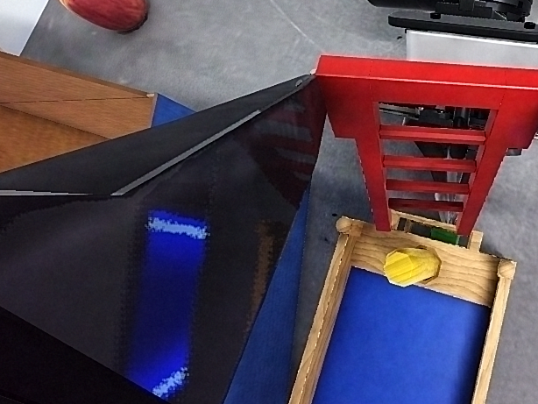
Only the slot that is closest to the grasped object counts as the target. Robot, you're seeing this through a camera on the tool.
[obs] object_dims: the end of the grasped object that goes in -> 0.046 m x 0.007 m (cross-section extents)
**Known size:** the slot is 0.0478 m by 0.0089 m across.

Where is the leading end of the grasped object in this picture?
(423, 230)

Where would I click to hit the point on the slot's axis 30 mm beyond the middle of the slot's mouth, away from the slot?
(421, 227)

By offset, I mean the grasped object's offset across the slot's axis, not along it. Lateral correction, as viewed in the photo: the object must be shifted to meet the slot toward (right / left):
Left

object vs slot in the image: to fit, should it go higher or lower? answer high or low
high

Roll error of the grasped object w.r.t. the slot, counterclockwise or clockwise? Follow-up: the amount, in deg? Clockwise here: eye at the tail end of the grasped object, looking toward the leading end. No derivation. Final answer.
13.9° counterclockwise

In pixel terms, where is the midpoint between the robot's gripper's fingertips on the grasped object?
(436, 100)

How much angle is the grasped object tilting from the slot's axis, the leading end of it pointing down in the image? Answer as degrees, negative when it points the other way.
17.9

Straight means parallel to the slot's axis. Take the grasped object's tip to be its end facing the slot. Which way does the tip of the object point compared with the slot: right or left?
Left

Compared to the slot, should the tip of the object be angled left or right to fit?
Right.

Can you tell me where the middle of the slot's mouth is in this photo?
(431, 230)
